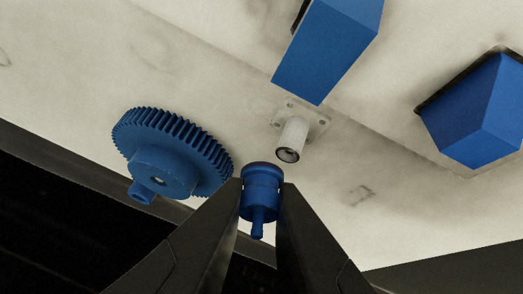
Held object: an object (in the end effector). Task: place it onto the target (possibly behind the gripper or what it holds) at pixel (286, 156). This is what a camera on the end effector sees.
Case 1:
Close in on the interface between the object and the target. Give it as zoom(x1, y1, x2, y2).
zoom(170, 100, 330, 260)
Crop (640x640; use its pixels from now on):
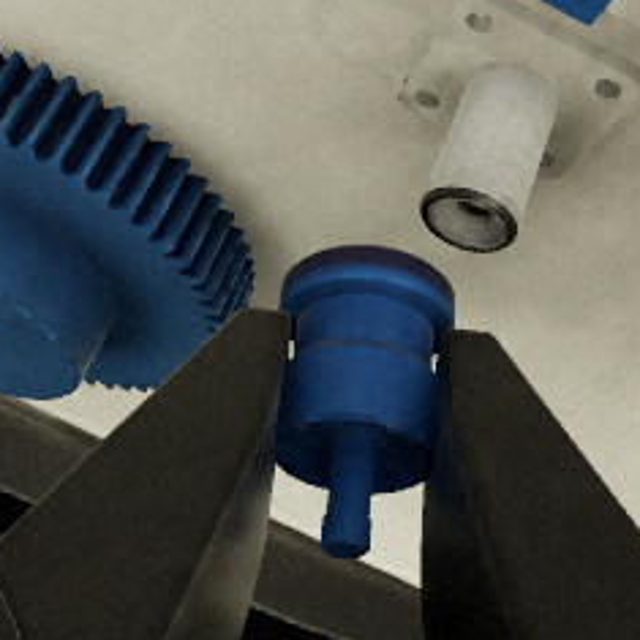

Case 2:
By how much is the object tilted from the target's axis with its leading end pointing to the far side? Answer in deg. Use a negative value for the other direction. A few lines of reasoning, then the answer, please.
If it were straight, the object would be seen about 61° from end-on
It's seen about 56° from end-on
Its tail end leans 61 - 56 = 5° to the near side, so its leading end points to the far side
Final answer: 5

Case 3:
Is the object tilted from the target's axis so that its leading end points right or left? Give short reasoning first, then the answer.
Leading end at (368, 292)
20 mm back along its center line: (347, 522)
If it were straight, that would be at (280, 513)
The difference has a component of 65.6 px right
At about 13.72 px/mm, that's 65.6 / 13.72 = 4.8 mm
Its tail end leans asin(4.8 / 20) = 14° that way, so its leading end points left
Final answer: left

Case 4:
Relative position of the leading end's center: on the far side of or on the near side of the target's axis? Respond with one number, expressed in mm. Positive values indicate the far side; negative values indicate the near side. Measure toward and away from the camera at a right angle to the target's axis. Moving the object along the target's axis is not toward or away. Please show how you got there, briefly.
Leading end at (368, 292), target at (466, 224)
Gap along the axis ≈ 7.0 mm
Pushed straight on, it lands at (395, 226)
Its miss has a component of 27.2 px to the far side
Scale that way ≈ 6.48 px/mm
Offset = 27.2 / 6.48 = 4.2 mm
Final answer: 4.2

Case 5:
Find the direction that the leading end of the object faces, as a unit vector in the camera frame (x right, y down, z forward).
[0.08, -0.78, 0.62]

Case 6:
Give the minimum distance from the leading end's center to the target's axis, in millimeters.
6.9
